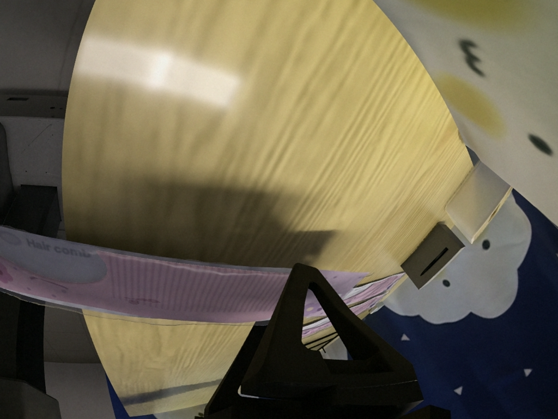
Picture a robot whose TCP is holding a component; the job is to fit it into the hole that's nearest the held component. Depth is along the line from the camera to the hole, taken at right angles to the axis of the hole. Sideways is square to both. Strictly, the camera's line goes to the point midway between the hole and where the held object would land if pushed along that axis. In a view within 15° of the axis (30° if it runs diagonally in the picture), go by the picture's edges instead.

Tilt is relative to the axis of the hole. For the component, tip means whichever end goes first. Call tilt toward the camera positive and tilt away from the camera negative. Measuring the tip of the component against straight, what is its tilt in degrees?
+6°
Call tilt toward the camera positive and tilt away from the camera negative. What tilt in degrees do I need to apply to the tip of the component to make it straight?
-6°
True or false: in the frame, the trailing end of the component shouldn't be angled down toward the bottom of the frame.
False
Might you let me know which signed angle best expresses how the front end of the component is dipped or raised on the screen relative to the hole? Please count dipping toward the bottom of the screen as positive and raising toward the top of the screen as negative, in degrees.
+8°
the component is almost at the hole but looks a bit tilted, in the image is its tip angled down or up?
its tip is angled down.
